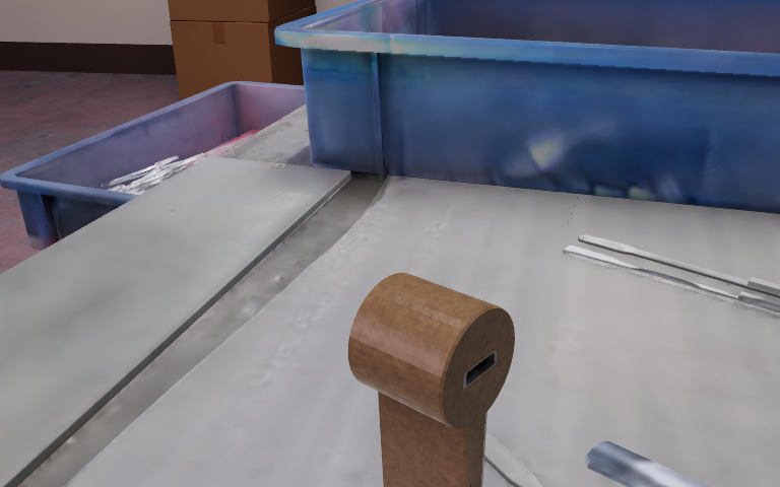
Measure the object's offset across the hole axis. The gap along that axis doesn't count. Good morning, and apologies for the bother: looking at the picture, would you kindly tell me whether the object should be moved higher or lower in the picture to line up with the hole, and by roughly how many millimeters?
Higher, by 5.4 mm
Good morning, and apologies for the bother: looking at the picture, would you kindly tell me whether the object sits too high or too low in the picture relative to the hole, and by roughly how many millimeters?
Too low, by 5.4 mm
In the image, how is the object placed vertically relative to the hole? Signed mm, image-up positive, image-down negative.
-5.4 mm
